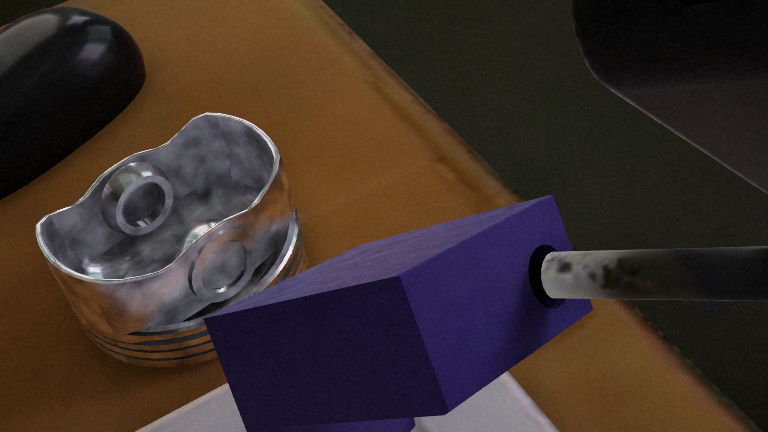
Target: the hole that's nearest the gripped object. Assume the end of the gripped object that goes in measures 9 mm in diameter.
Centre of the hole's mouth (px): (549, 276)
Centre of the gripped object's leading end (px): (553, 275)
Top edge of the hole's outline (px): (542, 244)
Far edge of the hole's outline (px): (568, 272)
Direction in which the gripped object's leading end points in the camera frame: [-0.71, 0.05, 0.70]
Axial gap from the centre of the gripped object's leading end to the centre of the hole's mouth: 2.9 mm
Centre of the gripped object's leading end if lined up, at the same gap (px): (561, 274)
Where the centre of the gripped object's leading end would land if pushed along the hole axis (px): (541, 277)

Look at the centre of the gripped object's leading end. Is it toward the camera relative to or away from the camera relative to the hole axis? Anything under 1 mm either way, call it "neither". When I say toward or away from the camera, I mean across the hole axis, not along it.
Toward

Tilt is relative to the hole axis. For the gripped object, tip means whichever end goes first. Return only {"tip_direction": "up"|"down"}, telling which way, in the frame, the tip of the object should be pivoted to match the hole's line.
{"tip_direction": "down"}

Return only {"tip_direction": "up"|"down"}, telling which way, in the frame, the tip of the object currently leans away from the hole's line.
{"tip_direction": "up"}

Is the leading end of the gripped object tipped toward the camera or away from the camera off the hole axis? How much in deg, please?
Toward, 1 degree

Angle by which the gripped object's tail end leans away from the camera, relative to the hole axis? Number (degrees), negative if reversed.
1
